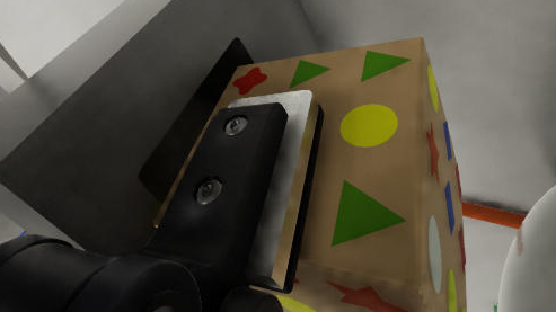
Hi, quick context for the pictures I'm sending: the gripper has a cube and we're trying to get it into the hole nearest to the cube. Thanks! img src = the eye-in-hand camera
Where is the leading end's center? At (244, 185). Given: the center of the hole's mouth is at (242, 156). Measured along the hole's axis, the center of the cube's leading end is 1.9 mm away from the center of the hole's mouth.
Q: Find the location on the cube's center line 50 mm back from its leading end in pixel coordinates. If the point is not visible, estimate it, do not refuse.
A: (424, 204)
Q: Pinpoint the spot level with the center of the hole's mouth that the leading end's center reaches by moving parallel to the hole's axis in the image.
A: (239, 184)
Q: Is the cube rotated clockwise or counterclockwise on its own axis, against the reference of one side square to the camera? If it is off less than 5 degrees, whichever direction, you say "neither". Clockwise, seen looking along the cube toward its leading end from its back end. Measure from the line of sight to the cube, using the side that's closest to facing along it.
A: Clockwise
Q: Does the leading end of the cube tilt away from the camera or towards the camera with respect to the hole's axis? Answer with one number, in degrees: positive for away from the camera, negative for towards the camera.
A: -1
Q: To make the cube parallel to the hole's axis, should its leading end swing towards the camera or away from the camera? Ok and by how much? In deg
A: Away, 1 degree
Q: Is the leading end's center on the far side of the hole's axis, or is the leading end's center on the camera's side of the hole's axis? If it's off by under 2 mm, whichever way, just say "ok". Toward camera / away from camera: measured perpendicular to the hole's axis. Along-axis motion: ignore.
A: ok
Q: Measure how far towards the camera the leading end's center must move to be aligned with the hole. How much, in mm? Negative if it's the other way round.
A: -0.5
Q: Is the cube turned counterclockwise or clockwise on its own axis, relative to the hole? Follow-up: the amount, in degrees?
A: Counterclockwise, 2 degrees
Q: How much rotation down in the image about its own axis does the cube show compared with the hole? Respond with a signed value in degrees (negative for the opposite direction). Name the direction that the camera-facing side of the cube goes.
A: 2
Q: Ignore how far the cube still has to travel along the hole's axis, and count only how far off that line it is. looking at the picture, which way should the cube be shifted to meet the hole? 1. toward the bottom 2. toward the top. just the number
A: 2
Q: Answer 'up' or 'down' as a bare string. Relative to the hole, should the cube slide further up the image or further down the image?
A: up
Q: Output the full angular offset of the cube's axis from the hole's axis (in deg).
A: 1 degree
